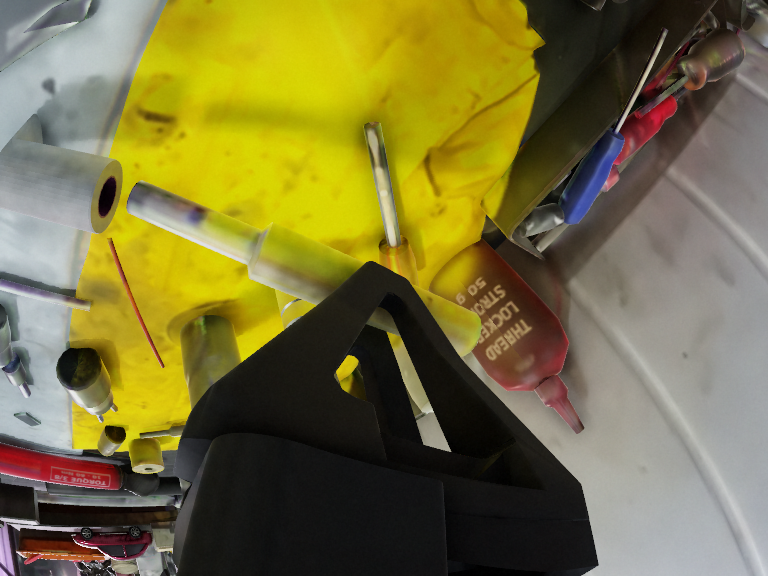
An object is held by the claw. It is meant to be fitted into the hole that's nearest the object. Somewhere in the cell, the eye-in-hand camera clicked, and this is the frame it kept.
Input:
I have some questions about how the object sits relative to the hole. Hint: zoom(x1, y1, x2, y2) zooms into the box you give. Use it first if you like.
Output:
zoom(60, 130, 240, 310)
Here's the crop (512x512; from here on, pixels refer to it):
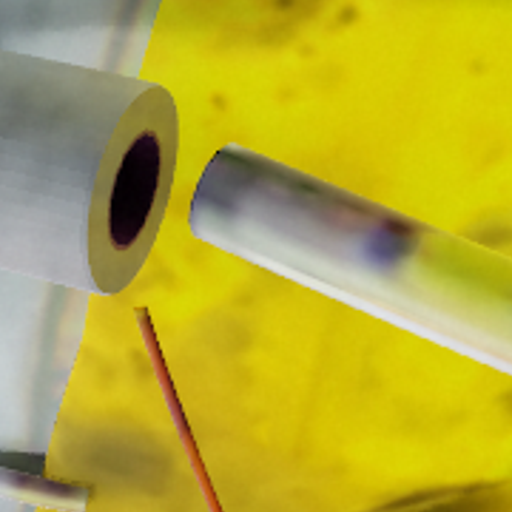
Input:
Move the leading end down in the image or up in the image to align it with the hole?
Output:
Down
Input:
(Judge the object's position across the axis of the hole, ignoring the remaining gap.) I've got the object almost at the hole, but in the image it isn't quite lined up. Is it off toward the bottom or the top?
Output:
top
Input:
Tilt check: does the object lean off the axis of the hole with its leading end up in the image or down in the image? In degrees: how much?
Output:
Up, 8 degrees
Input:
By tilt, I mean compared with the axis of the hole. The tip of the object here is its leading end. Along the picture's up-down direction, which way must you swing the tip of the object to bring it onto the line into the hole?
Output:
Downward
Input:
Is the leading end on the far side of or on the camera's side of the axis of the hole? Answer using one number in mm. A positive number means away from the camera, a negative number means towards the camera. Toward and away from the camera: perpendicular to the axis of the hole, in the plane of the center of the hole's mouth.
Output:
2
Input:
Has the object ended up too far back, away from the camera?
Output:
Yes
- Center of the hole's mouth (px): (135, 190)
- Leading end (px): (210, 187)
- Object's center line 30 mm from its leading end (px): (470, 299)
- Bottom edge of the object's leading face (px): (191, 235)
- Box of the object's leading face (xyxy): [185, 140, 233, 234]
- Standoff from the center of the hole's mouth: 7 mm
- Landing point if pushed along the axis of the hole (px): (148, 172)
